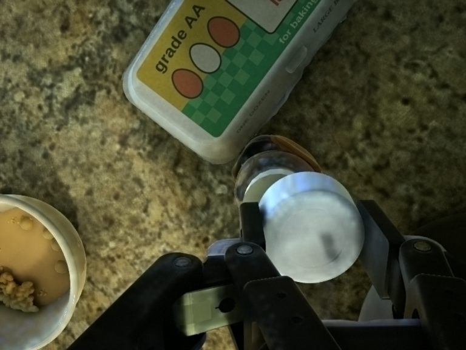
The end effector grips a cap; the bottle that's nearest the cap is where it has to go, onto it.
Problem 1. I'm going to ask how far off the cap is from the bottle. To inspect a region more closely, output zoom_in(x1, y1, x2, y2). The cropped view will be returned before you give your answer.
zoom_in(220, 110, 420, 310)
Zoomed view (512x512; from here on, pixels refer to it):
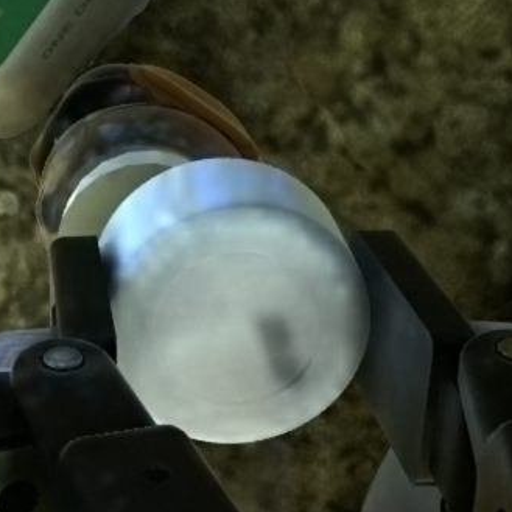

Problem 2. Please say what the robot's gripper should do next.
Tilt the cap's tail end 5° left and 9° toward the top of the picture, pivoting on its leading end. Move the cap 11.5 mm left and 3.8 mm toward the bottom of the picture. Then guide it straight on.
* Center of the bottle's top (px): [146, 255]
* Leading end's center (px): [218, 276]
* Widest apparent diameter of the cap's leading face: 254 px
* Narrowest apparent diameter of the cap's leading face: 229 px
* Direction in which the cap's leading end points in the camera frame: [0.02, -0.32, 0.95]
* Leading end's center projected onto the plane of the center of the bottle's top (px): [208, 236]
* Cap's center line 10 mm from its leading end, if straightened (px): [222, 294]
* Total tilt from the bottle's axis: 10°
